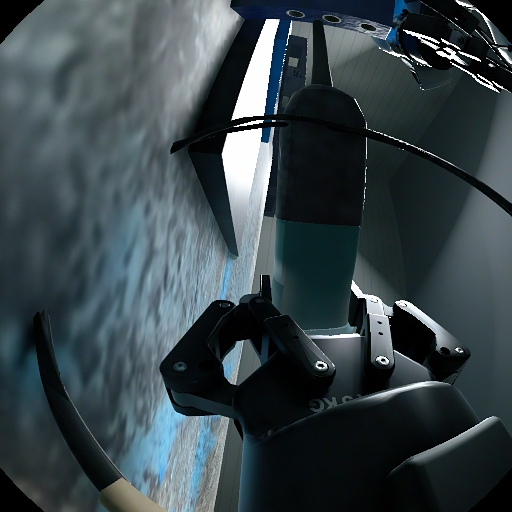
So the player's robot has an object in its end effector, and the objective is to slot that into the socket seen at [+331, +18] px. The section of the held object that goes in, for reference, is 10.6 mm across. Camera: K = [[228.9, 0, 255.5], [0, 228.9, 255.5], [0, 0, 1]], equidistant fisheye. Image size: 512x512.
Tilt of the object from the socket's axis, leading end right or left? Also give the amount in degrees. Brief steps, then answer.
Leading end at (317, 23)
50 mm back along its center line: (321, 75)
If it were straight, that would be at (306, 81)
The difference has a component of 13.6 px right
At about 1.5 px/mm, that's 13.6 / 1.5 = 9.1 mm
Its tail end leans asin(9.1 / 50) = 10° that way, so its leading end points left
=> Left, 10 degrees
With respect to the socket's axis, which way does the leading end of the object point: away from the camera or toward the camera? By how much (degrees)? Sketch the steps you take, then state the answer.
If it were straight, the object would be seen about 66° from end-on
It's seen about 47° from end-on
Its tail end leans 66 - 47 = 19° toward the camera, so its leading end points away from the camera
=> Away, 19 degrees
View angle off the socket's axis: 64 degrees
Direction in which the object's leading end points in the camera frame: [0.03, -0.96, -0.27]
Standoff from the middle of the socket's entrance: 5.6 mm
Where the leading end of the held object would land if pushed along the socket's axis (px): (318, 17)
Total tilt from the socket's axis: 22 degrees
